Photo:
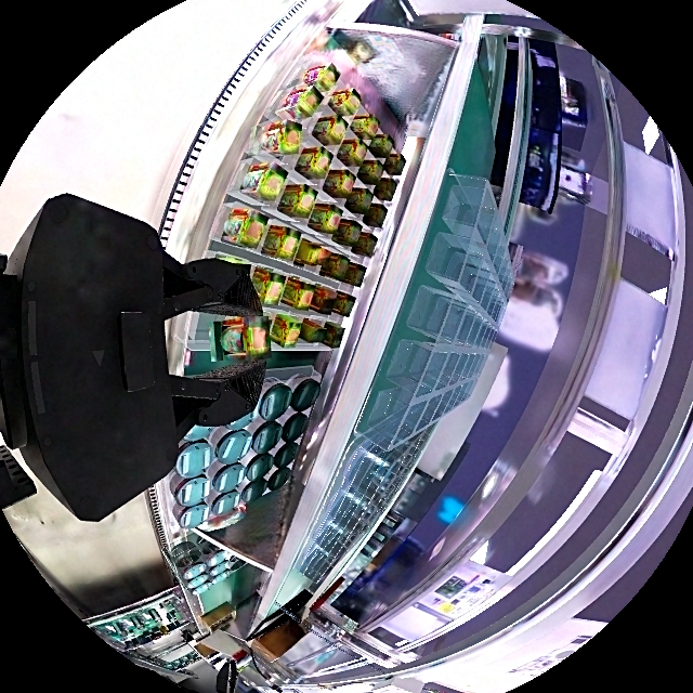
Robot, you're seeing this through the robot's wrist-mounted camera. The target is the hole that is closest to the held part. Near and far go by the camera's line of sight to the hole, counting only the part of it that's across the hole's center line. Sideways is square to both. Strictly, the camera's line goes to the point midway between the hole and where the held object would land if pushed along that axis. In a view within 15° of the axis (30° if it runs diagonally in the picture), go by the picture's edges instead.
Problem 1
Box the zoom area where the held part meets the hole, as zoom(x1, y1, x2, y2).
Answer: zoom(140, 280, 270, 410)
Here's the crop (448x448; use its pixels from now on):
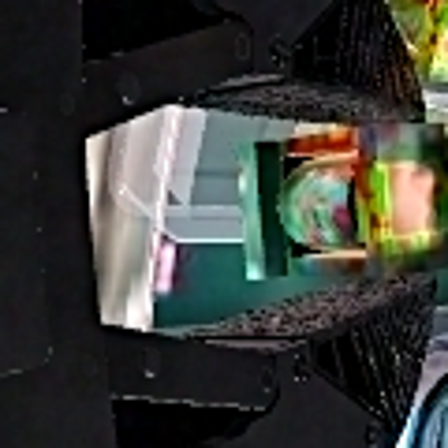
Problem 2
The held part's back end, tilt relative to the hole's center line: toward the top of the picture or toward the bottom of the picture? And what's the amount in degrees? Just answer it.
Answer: 20 degrees up
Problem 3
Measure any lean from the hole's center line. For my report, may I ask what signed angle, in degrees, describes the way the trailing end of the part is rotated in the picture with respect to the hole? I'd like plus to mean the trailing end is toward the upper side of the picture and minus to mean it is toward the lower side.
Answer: +20°
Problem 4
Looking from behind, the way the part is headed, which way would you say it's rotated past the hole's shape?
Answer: Counterclockwise.
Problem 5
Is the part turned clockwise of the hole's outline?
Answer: No.
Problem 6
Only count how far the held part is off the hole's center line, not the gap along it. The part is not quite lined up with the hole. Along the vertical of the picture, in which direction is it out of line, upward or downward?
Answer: Downward
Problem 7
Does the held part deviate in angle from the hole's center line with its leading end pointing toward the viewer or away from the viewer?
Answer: Away
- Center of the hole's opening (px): (261, 154)
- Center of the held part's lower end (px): (291, 206)
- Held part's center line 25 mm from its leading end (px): (345, 202)
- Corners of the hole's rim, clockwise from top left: (215, 77), (335, 93), (303, 221), (185, 219)
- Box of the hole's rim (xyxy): [185, 77, 335, 221]
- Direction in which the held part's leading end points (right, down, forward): [-0.84, 0.02, 0.53]
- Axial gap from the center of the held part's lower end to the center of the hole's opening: 31 mm
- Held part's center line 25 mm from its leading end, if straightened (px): (341, 245)
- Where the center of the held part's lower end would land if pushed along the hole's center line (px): (240, 165)
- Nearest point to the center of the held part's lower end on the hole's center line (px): (314, 193)
